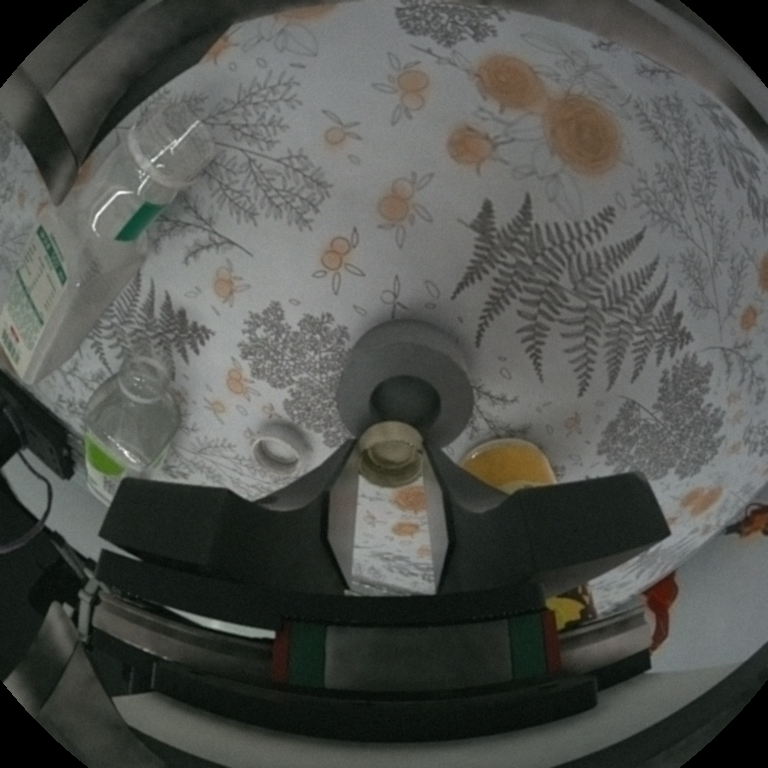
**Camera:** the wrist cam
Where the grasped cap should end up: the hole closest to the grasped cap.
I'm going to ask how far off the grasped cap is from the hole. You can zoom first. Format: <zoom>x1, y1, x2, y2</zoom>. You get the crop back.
<zoom>310, 300, 520, 510</zoom>
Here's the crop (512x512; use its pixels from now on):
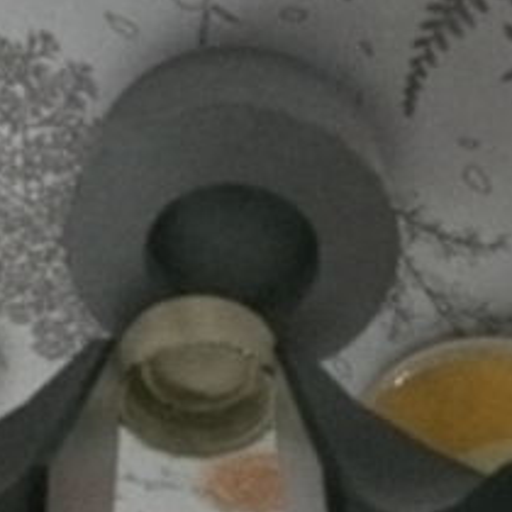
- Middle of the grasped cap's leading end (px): (199, 357)
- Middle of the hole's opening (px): (231, 260)
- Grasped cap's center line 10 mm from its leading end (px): (198, 393)
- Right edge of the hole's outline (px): (319, 267)
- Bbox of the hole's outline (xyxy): [142, 183, 319, 329]
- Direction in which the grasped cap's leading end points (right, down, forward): [0.03, -0.51, 0.86]
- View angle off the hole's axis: 35°
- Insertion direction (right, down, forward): [0.08, -0.51, 0.86]
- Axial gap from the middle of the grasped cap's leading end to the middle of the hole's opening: 0.0055 m
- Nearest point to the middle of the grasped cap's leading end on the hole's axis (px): (230, 278)
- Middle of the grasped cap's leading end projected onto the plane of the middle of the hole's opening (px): (200, 339)
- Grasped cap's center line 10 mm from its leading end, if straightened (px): (195, 393)
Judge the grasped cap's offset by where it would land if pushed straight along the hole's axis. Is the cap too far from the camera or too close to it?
Too far from the camera, by 19.4 mm.
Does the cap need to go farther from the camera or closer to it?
Closer to the camera, by 19.4 mm.
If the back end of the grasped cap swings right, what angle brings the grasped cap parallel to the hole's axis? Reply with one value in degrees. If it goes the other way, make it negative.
-3
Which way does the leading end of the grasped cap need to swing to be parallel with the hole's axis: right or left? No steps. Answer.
Right
